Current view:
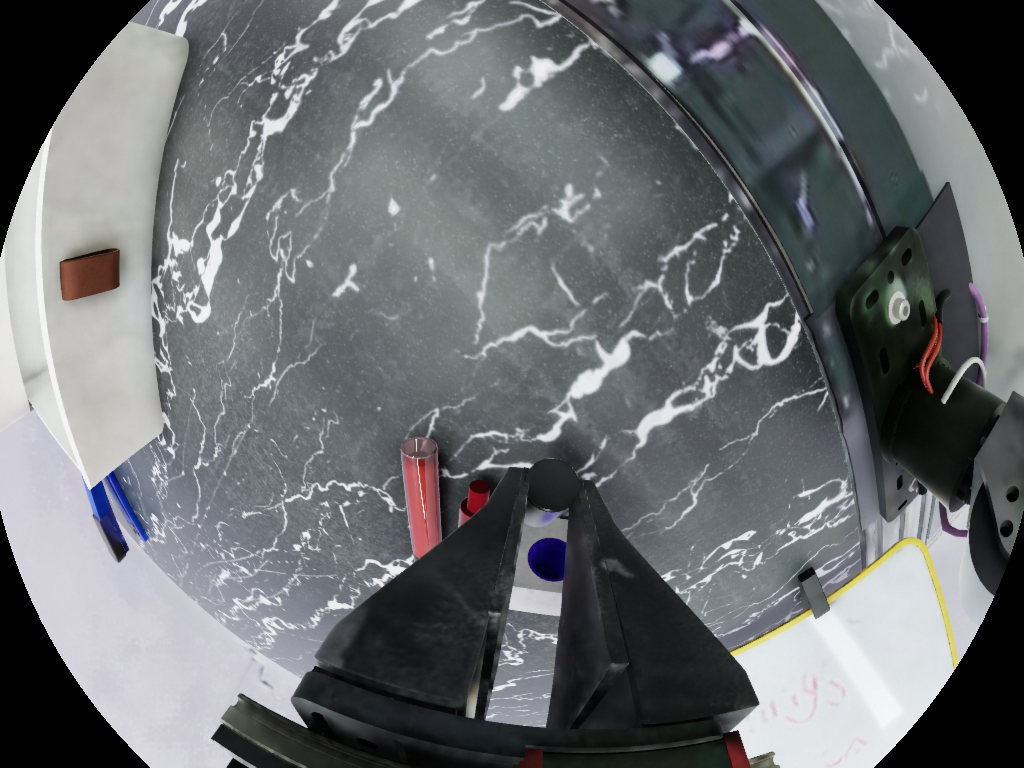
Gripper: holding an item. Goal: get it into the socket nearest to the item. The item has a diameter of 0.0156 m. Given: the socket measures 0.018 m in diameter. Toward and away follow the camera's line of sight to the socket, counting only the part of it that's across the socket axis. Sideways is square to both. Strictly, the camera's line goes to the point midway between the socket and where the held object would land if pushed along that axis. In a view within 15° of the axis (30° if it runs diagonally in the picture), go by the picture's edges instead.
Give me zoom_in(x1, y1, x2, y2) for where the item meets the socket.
zoom_in(370, 290, 660, 580)
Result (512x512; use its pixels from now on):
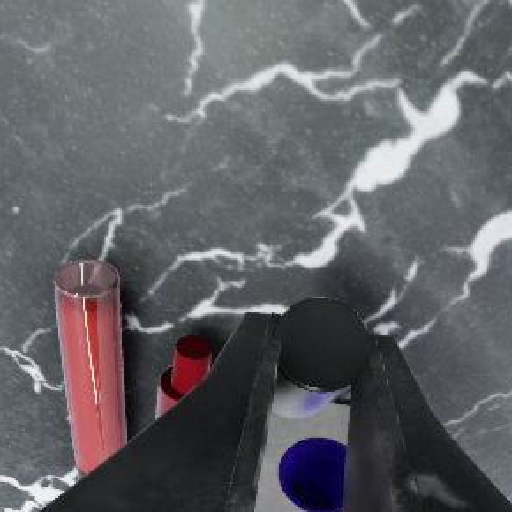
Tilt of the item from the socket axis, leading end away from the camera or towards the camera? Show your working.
If it were straight, the item would be seen about 35° from end-on
It's seen about 11° from end-on
Its tail end leans 35 - 11 = 24° towards the camera, so its leading end points away from the camera
Final answer: away
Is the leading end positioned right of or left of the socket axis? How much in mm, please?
left, 13.8 mm
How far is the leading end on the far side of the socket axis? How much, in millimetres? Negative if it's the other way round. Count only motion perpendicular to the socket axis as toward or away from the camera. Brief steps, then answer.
Leading end at [294, 383], socket at [322, 475]
Gap along the axis ≈ 20.8 mm
Pushed straight in, it lands at [278, 430]
Its miss has a component of 24.9 px away from the camera
Scale that way ≈ 3.63 px/mm
Offset = 24.9 / 3.63 = 6.9 mm
Final answer: +6.9
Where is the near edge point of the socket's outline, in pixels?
[308, 506]
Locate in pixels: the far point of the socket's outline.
[334, 444]
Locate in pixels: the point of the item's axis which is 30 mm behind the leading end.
[313, 355]
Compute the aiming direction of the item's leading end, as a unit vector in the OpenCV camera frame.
[-0.04, 0.48, 0.88]
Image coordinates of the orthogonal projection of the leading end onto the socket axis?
[344, 432]
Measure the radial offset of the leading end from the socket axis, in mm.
15.4 mm
